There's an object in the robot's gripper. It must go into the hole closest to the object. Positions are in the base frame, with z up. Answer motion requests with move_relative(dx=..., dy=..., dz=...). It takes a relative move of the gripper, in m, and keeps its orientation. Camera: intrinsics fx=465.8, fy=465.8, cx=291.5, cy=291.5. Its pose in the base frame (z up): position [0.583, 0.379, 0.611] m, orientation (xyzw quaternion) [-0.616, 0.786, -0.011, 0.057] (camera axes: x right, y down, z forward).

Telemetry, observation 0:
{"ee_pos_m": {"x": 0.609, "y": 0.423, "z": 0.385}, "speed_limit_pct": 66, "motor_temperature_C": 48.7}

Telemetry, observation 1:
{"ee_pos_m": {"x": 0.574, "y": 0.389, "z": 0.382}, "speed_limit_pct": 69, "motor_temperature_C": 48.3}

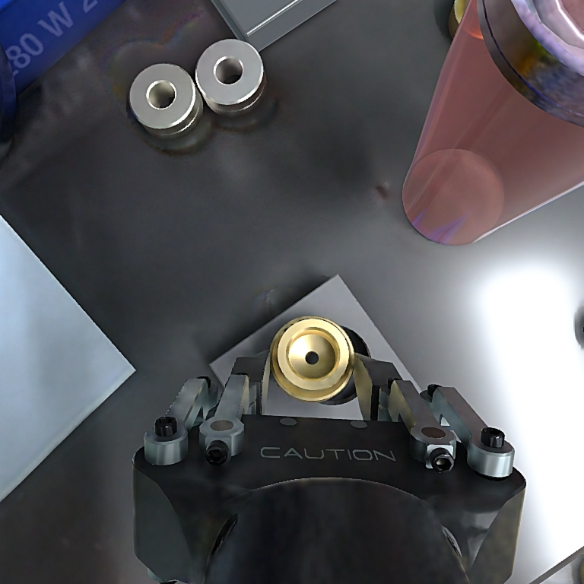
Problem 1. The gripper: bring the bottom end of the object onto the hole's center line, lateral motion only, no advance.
move_relative(dx=-0.004, dy=-0.010, dz=0.000)

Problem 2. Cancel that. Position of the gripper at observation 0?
{"x": 0.609, "y": 0.423, "z": 0.385}

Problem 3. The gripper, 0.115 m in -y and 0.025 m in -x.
move_relative(dx=-0.025, dy=-0.115, dz=0.000)
